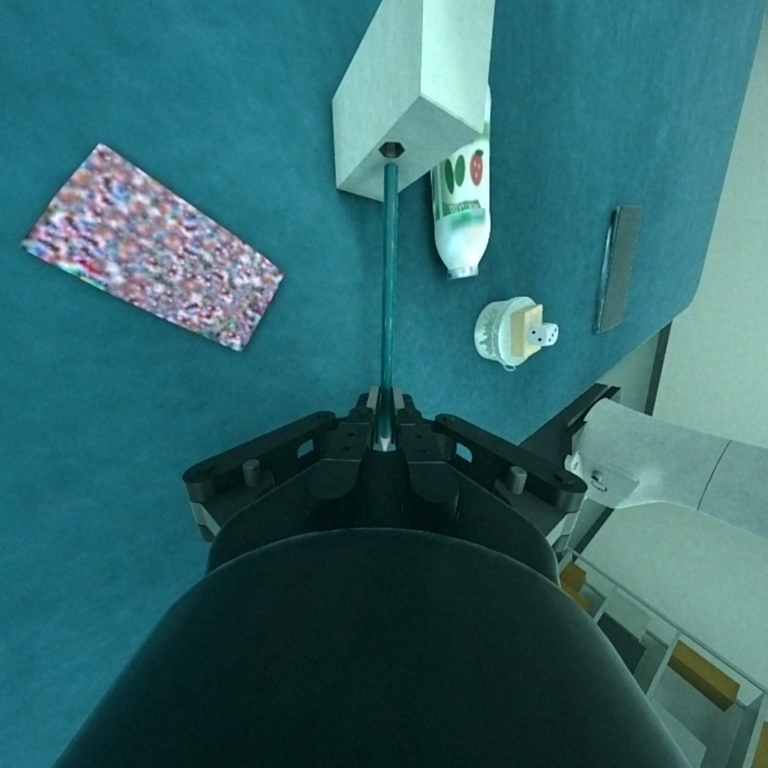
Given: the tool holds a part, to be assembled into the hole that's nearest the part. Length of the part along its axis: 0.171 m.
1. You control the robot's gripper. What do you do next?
Swing the part's tail end 2° nearer to the camera, pivoting on its leading end. Move the part 5.5 mm nearer to the camera. Then slide it straight in.
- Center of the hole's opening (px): (391, 150)
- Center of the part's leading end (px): (391, 165)
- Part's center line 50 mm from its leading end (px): (388, 273)
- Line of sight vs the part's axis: 66°
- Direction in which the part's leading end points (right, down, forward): [0.02, -0.95, -0.31]
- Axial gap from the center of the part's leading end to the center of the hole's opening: 3.4 mm
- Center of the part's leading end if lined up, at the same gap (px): (391, 158)
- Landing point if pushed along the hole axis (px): (391, 157)
